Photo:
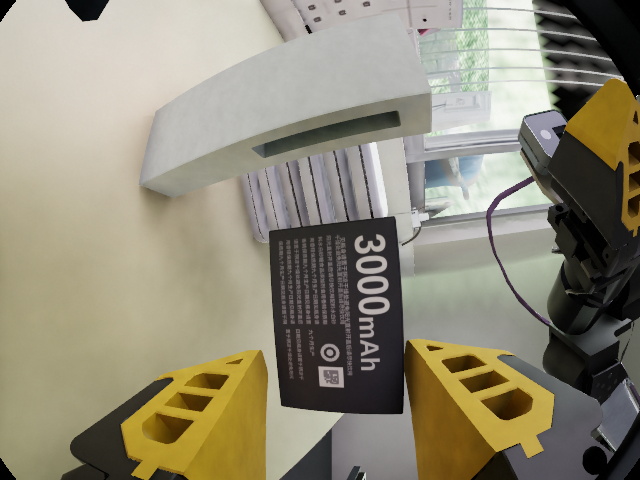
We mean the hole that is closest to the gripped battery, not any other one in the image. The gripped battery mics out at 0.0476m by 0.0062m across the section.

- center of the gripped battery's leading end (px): x=330, y=224
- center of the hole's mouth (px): x=323, y=134
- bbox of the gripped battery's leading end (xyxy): [268, 215, 395, 232]
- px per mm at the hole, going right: 3.1
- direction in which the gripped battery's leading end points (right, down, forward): [-0.06, -0.99, 0.14]
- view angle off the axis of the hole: 56°
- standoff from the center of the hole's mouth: 24.6 mm
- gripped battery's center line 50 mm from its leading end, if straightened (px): x=338, y=362
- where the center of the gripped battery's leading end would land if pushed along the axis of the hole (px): x=325, y=164
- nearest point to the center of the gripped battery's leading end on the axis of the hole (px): x=328, y=205
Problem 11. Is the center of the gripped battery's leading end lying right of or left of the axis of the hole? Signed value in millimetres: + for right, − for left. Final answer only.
0.1
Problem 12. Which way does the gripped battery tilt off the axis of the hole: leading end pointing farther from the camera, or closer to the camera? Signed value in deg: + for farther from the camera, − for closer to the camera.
-4
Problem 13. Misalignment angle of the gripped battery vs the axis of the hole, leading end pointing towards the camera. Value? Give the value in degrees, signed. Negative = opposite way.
4
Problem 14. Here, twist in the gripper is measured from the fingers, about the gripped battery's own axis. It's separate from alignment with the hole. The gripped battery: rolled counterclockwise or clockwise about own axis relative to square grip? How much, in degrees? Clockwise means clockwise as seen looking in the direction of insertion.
counterclockwise, 16°
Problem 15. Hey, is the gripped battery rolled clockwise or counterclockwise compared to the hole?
clockwise
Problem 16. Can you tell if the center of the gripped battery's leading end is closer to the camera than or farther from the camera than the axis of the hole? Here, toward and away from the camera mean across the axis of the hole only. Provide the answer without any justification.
farther
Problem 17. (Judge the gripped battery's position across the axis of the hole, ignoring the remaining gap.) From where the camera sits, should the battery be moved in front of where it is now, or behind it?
in front
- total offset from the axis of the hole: 20.9 mm
